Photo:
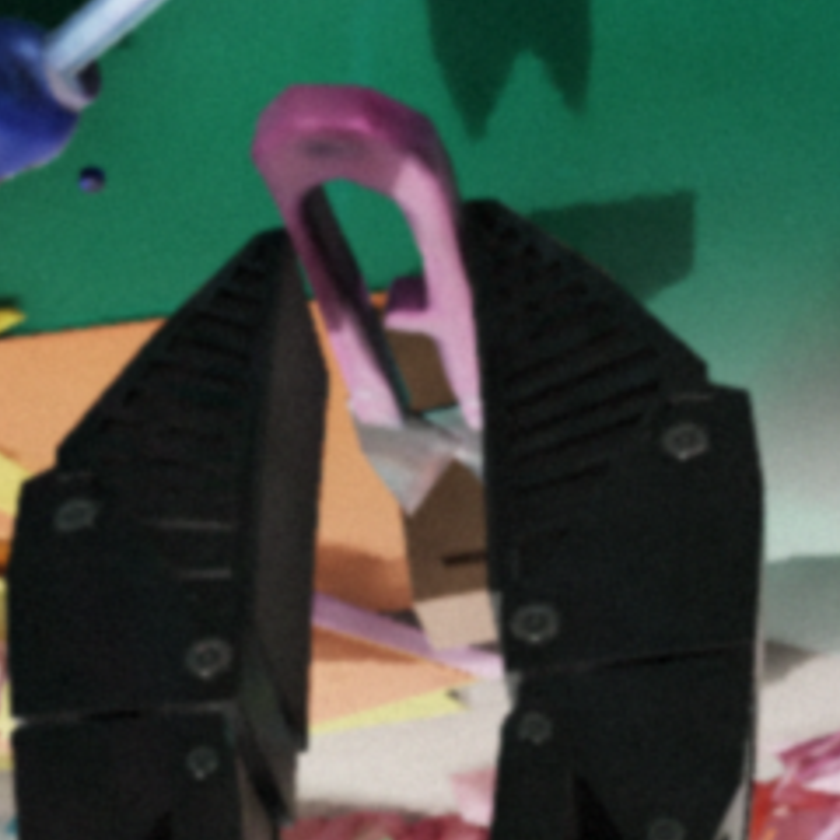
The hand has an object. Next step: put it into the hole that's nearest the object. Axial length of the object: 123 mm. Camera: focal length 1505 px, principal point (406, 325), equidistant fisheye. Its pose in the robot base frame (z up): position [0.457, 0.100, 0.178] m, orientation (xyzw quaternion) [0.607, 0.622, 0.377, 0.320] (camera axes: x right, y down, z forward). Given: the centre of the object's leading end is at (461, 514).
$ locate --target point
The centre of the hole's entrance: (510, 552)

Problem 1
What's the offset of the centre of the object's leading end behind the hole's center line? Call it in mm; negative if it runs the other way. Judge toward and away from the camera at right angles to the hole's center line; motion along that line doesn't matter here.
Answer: -0.2

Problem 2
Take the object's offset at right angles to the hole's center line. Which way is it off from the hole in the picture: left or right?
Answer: Left

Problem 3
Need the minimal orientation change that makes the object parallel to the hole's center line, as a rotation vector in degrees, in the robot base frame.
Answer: [0, 0, 0]

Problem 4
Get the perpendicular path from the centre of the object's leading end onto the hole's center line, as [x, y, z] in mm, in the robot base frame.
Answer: [-1.5, 6.5, -1.5]

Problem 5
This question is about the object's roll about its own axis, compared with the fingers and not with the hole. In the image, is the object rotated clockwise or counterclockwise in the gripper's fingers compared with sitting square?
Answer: clockwise

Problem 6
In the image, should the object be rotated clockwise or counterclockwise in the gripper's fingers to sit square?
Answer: counterclockwise

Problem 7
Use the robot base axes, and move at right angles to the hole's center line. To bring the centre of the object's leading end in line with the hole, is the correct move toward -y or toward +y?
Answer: +y

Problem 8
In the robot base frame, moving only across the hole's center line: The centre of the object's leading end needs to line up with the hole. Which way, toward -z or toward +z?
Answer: -z

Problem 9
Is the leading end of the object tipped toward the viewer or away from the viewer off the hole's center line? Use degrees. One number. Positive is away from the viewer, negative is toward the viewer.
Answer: 0
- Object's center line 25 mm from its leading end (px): (442, 457)
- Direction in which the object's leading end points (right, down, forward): [0.17, 0.50, 0.85]
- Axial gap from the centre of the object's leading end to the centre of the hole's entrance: 25.9 mm
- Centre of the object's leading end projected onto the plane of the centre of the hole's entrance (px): (478, 563)
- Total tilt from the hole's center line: 0°
